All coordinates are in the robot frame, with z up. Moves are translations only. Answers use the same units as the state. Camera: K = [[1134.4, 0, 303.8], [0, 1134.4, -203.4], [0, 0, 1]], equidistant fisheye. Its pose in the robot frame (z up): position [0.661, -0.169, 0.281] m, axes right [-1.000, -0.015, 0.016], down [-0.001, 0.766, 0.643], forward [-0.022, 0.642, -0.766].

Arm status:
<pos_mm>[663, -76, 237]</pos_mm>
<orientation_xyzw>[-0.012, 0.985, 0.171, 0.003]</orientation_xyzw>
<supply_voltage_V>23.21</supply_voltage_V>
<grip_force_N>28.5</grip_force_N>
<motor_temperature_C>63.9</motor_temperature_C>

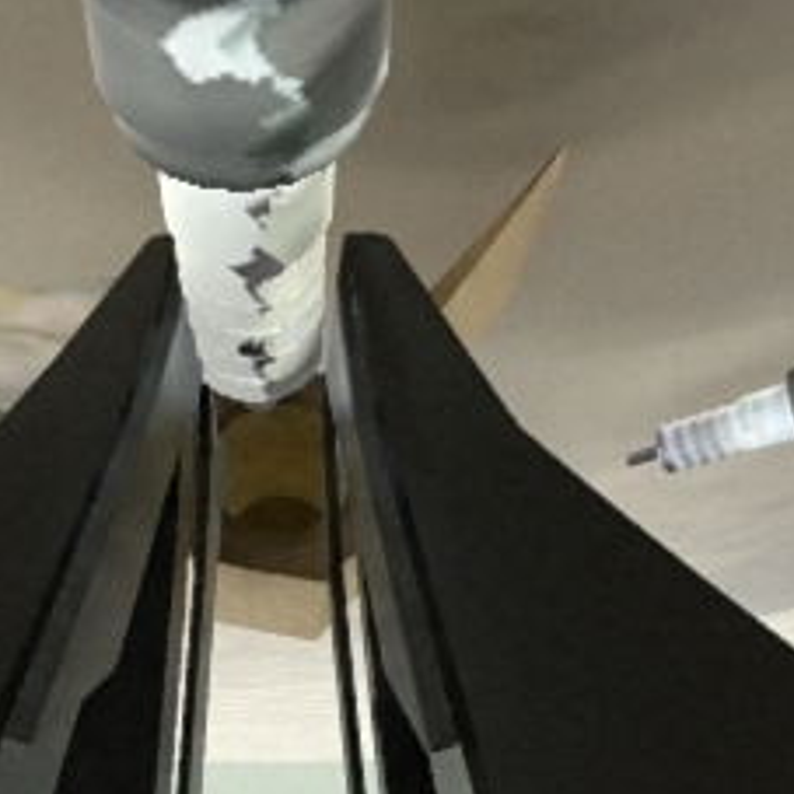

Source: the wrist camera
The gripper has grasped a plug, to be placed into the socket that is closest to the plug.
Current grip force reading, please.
28.5 N
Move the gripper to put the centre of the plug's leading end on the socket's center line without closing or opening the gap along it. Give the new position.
[661, -76, 240]
